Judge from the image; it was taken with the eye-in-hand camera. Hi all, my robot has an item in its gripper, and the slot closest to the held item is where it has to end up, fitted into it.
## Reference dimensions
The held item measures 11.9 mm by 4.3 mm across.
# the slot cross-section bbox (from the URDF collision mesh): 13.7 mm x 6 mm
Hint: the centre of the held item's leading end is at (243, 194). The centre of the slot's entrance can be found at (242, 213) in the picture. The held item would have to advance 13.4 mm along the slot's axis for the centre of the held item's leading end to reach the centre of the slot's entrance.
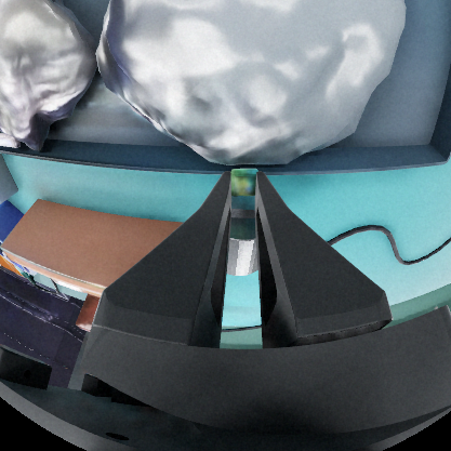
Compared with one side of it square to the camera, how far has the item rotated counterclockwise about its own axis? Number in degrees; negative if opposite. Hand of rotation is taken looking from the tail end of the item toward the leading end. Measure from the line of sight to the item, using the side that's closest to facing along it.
8
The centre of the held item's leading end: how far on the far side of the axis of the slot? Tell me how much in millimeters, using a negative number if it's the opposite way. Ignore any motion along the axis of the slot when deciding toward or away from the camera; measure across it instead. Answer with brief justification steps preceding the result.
Leading end at (243, 194), slot at (242, 213)
Gap along the axis ≈ 13.4 mm
Pushed straight in, it lands at (241, 214)
Its miss has a component of 1.3 px to the near side
Scale that way ≈ 1.46 px/mm
Offset = 1.3 / 1.46 = 0.9 mm
Answer: -0.9
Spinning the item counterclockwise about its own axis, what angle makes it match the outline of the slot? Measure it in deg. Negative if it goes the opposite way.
-5
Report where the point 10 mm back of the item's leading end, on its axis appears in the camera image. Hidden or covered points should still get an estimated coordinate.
(244, 177)
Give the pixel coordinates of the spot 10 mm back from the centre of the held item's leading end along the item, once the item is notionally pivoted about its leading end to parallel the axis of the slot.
(245, 176)
